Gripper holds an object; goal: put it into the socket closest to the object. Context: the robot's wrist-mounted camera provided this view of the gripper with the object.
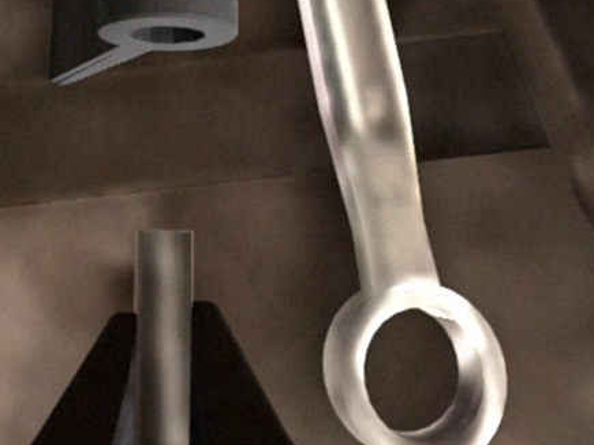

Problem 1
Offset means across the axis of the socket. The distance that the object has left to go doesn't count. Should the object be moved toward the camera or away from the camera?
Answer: away from the camera
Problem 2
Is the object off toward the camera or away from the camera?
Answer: toward the camera
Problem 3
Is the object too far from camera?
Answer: No
